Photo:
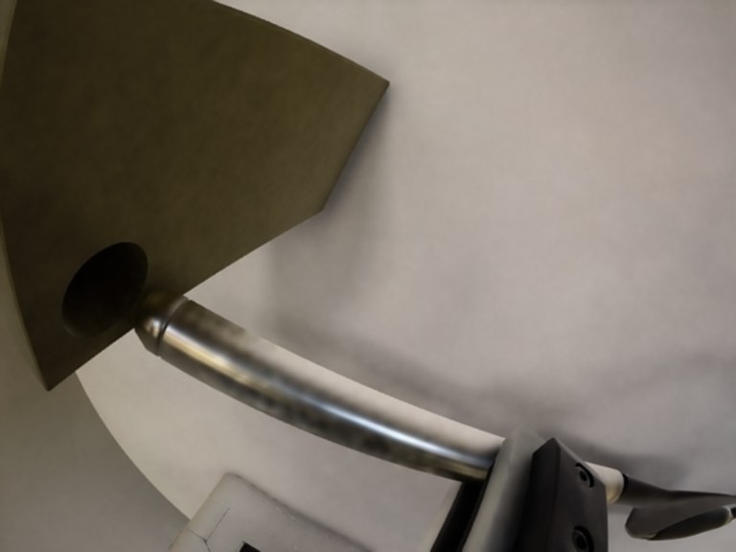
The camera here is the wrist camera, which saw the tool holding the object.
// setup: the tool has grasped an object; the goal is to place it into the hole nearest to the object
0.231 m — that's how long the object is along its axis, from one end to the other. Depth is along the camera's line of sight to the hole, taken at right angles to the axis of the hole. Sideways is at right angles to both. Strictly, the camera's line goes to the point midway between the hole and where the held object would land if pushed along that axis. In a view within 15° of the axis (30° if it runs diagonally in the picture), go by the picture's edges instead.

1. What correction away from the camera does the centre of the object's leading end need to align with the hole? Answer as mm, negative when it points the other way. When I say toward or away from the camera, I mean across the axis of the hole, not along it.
-10.6
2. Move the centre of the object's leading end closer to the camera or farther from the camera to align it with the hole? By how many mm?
Closer, 10.6 mm
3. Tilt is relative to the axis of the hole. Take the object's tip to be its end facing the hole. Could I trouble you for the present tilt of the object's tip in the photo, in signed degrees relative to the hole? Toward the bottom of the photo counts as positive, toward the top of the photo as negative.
+8°
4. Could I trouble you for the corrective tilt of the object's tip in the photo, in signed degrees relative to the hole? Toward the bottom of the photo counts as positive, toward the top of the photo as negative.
-8°
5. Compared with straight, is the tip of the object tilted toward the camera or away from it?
The tip is tilted 5° toward the camera.
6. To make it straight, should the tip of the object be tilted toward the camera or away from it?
The tip should be tilted 5° away from the camera.
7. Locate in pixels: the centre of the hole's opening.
(107, 292)
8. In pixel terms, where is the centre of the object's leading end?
(143, 308)
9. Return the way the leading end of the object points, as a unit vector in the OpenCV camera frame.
[-0.87, -0.48, -0.11]
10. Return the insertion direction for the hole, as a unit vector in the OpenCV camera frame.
[-0.84, -0.55, 0.03]
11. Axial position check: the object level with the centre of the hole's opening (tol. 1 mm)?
Yes
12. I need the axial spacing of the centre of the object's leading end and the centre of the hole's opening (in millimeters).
0.3 mm
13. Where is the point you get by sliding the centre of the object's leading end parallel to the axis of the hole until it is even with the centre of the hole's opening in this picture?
(142, 307)
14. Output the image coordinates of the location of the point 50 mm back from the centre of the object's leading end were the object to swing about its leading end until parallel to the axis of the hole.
(404, 488)
